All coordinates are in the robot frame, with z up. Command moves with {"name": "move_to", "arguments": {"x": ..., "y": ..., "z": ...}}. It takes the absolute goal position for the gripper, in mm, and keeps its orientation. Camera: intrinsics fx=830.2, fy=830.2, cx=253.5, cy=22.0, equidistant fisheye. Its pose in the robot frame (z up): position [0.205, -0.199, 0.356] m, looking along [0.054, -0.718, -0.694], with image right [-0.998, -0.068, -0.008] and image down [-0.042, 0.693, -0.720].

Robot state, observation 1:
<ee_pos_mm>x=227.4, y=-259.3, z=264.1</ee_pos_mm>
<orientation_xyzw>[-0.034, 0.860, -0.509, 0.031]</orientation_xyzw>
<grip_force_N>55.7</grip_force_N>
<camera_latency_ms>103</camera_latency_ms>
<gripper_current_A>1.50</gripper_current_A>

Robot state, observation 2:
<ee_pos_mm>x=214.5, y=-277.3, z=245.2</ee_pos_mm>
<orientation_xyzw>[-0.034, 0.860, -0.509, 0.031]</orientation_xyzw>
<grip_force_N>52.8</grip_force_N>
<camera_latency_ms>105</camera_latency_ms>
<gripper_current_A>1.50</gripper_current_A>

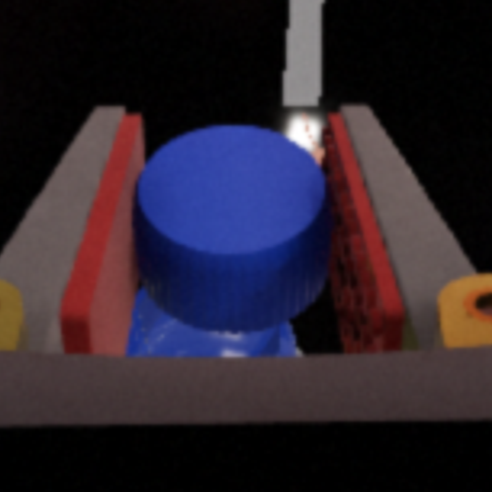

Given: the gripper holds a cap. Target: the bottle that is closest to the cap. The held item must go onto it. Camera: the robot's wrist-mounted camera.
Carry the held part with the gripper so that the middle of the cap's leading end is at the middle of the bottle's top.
{"name": "move_to", "arguments": {"x": 219.3, "y": -271.8, "z": 235.0}}

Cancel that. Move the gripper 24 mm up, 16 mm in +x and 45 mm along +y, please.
{"name": "move_to", "arguments": {"x": 230.5, "y": -232.3, "z": 269.2}}
